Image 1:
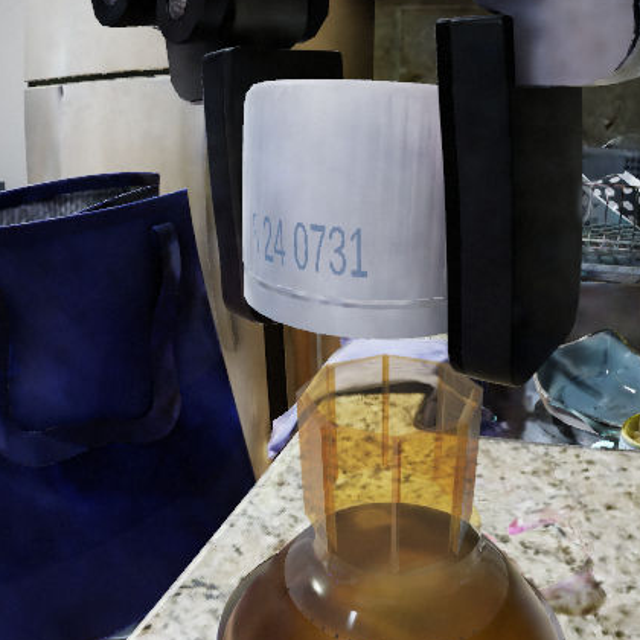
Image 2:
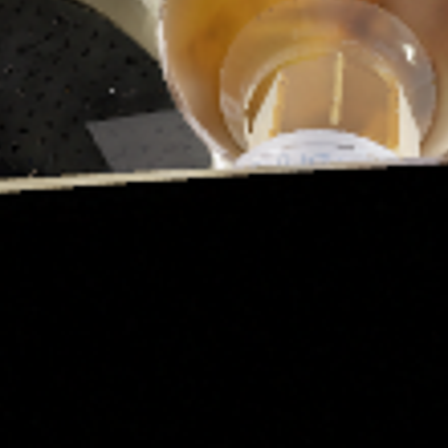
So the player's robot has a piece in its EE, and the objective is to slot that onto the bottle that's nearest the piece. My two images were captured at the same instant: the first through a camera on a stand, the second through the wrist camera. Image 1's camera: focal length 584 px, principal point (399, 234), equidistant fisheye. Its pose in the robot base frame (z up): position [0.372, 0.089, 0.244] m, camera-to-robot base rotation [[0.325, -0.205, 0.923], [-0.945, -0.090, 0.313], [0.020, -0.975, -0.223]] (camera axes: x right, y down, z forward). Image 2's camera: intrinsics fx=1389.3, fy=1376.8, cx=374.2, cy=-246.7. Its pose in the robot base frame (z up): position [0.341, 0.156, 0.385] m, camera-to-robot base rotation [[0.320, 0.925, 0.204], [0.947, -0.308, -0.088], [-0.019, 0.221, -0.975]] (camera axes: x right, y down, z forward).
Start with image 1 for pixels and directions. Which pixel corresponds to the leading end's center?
(369, 292)
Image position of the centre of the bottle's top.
(390, 391)
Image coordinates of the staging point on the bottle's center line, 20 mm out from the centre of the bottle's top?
(393, 250)
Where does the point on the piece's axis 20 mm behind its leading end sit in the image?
(377, 127)
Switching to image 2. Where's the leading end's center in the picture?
(323, 232)
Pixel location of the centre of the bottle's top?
(330, 200)
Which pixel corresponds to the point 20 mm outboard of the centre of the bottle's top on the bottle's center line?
(322, 283)
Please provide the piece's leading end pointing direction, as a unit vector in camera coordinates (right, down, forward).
[0.03, -0.26, 0.97]
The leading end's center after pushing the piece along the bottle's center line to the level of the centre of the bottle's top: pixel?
(329, 172)
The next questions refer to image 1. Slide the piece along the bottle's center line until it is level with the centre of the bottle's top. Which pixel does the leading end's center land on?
(369, 404)
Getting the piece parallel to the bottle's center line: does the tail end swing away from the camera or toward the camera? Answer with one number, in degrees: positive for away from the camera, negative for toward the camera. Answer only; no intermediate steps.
-1
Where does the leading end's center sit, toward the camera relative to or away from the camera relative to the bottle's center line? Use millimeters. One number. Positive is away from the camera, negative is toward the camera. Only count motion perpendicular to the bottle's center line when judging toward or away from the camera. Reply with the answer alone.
-4
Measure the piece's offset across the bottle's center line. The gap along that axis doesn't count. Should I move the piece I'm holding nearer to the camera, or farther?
I should move it farther.
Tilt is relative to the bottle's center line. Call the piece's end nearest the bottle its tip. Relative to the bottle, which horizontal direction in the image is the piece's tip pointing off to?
Left
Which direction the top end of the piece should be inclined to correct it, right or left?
It should be inclined to the left.
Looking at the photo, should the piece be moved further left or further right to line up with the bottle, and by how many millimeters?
Further right, 3 mm
